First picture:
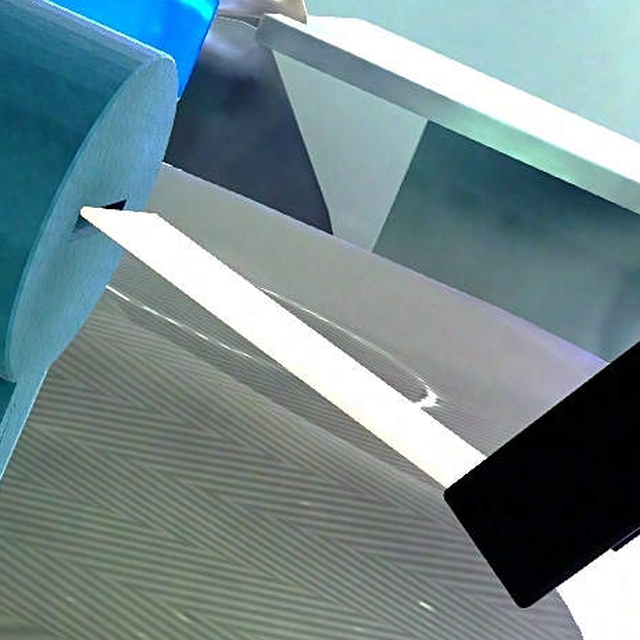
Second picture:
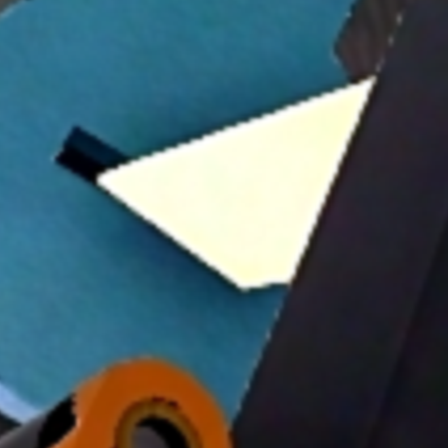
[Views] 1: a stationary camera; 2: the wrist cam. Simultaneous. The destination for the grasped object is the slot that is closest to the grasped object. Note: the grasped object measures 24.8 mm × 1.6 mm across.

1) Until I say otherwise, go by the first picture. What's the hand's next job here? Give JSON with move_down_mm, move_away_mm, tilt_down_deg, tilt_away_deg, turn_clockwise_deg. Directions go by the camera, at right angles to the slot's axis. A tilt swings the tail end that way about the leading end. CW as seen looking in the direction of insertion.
{"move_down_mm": 2.6, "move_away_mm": 4.4, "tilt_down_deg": -11, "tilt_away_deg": 13, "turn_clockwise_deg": -1}
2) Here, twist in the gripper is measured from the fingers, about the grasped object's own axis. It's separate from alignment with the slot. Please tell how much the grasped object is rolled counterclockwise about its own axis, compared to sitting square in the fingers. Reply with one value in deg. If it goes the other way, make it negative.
-1
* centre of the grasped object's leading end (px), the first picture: [117, 213]
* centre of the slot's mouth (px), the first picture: [98, 220]
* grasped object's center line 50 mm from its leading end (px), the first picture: [337, 375]
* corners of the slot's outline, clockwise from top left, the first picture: [79, 213], [127, 199], [115, 227], [67, 244]
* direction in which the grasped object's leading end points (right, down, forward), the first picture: [-0.79, -0.56, 0.26]
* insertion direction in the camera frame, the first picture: [-0.91, -0.41, 0.02]
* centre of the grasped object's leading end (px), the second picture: [173, 232]
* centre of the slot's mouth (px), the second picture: [157, 199]
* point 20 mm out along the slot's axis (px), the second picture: [181, 174]
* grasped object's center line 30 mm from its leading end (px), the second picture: [287, 202]
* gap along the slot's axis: 3.6 mm
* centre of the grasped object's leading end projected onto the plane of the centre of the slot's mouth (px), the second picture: [169, 235]
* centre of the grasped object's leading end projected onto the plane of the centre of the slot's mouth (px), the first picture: [99, 204]
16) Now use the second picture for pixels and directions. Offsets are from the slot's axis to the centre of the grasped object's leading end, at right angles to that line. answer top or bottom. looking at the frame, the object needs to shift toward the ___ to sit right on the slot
top
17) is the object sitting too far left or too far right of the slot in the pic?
too far right
